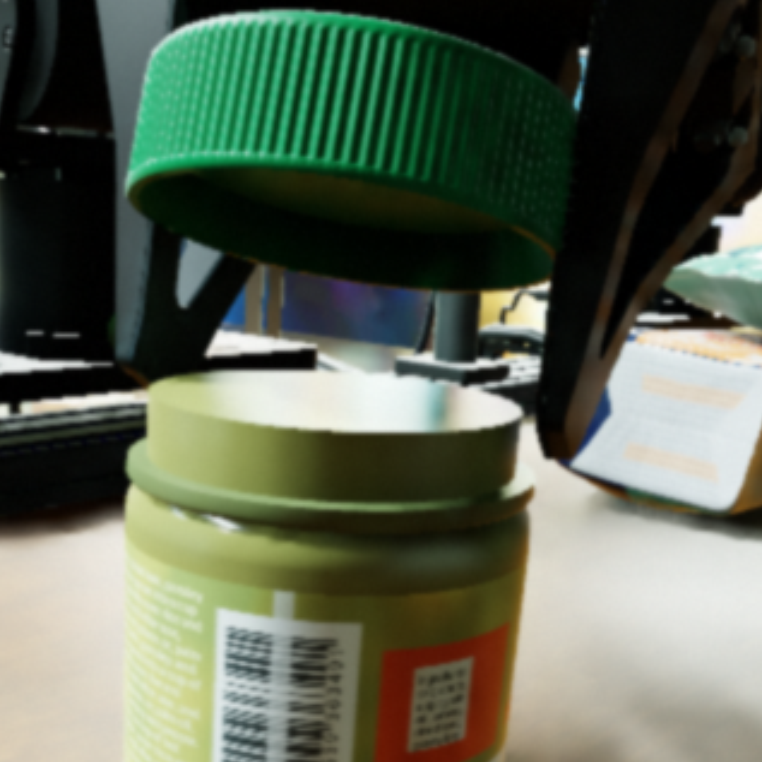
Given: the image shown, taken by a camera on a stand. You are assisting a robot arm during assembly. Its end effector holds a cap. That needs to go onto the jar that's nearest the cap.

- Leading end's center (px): (344, 239)
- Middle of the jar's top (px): (335, 396)
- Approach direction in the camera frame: [-0.05, 0.95, 0.32]
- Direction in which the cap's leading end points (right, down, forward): [-0.17, 0.98, 0.09]
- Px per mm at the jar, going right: 6.2
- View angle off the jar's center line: 81°
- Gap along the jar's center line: 24 mm
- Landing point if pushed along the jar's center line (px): (335, 397)
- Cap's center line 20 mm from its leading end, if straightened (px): (353, 97)
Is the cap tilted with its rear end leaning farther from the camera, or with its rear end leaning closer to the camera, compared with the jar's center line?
Farther
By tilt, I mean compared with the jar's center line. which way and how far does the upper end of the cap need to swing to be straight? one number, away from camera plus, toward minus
-14°
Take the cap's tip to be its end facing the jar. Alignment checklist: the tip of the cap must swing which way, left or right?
right
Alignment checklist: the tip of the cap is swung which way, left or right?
left
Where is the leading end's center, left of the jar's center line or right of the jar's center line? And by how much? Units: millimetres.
0 mm
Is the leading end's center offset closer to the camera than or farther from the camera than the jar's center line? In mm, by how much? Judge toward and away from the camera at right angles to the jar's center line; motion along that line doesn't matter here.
Hard to tell from this view: somewhere between 5 mm closer and 6 mm farther. I'd look again from closer, or from another side.
